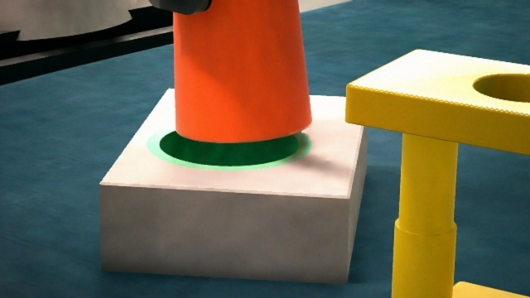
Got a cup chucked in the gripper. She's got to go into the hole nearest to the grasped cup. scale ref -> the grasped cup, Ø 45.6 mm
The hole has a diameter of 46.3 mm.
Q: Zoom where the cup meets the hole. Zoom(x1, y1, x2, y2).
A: zoom(110, 0, 370, 260)
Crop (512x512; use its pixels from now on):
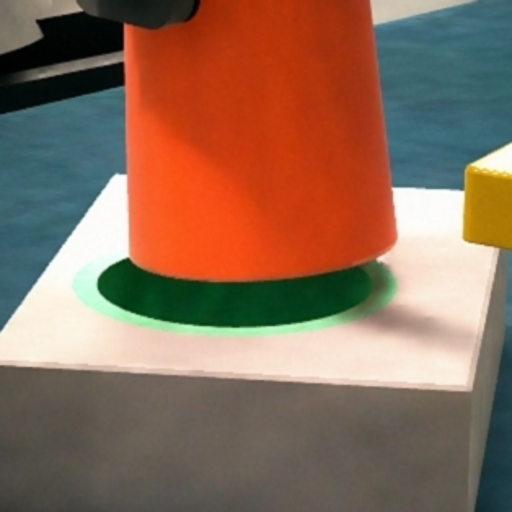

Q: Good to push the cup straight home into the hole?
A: Not yet. Tilt the cup's top 4° to the right and 3° toward the viewer, pivoting on its bottom. Move the cup 4.7 mm to the left and 5.9 mm toward the viewer. Then slide it straight in.
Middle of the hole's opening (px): (235, 282)
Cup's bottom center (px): (263, 246)
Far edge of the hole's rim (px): (236, 242)
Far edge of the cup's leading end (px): (263, 214)
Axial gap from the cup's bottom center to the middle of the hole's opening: 4.6 mm
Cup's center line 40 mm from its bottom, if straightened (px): (265, 14)
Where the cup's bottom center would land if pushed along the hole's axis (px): (263, 272)
